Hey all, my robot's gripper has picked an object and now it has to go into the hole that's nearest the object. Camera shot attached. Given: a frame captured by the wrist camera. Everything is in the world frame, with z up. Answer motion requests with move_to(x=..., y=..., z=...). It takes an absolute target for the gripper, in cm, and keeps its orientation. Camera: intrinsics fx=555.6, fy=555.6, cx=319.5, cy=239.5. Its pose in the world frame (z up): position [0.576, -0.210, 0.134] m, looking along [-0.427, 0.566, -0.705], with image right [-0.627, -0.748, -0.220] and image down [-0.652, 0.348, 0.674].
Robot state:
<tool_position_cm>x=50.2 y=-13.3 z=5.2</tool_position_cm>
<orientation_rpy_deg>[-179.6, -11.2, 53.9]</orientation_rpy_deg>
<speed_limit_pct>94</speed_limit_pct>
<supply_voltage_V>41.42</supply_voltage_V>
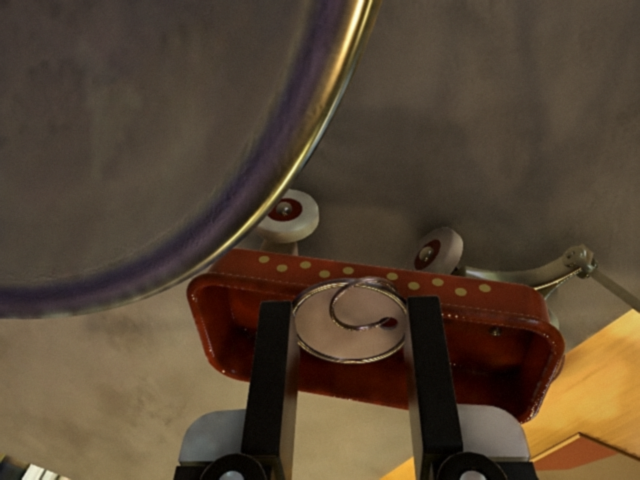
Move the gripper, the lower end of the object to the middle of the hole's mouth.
move_to(x=48.0, y=-11.7, z=4.4)
